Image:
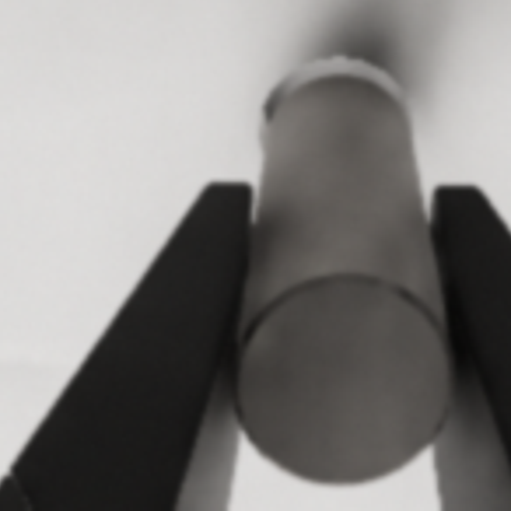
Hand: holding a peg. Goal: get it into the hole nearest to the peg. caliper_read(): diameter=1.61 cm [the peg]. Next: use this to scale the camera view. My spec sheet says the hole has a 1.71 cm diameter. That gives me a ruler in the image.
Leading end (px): (339, 144)
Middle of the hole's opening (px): (336, 128)
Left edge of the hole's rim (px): (259, 133)
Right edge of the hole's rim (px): (413, 124)
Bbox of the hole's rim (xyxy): [260, 58, 412, 196]
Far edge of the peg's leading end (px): (341, 214)
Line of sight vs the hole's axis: 29°
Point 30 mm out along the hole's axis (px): (343, 295)
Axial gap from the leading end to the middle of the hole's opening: 0.3 cm
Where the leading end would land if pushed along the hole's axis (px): (338, 129)
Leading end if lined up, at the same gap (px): (337, 143)
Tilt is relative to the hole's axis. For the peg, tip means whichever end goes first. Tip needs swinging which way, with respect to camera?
Toward the camera.
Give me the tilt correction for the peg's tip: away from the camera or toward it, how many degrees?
Toward the camera, 10°
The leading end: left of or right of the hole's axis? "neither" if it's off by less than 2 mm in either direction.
neither
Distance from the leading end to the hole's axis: 0.0 cm
